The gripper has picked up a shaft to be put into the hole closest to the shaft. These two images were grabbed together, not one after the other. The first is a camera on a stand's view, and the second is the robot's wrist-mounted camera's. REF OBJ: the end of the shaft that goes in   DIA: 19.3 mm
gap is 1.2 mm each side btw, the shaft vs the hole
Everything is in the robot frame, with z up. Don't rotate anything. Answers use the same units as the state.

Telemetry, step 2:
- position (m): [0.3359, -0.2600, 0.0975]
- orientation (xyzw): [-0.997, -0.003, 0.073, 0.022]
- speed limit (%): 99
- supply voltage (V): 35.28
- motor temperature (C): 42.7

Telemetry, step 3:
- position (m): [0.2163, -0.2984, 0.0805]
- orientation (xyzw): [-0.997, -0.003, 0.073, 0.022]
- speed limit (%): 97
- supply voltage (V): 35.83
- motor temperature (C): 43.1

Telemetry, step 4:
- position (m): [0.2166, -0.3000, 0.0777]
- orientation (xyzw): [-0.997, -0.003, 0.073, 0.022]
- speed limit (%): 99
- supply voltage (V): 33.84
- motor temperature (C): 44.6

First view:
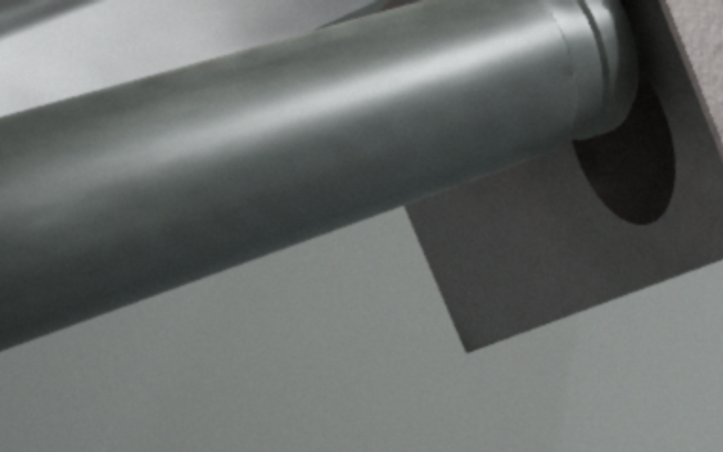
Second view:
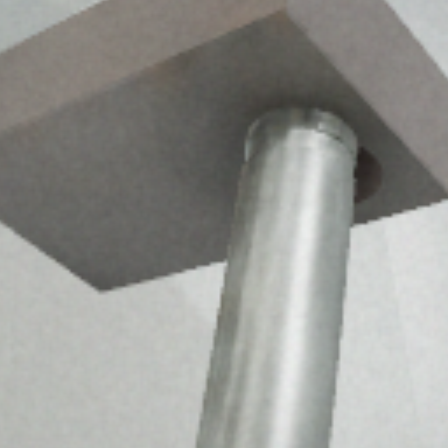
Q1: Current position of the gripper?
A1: [0.2166, -0.3000, 0.0777]
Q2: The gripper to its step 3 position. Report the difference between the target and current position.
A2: [-0.0003, 0.0016, 0.0028]
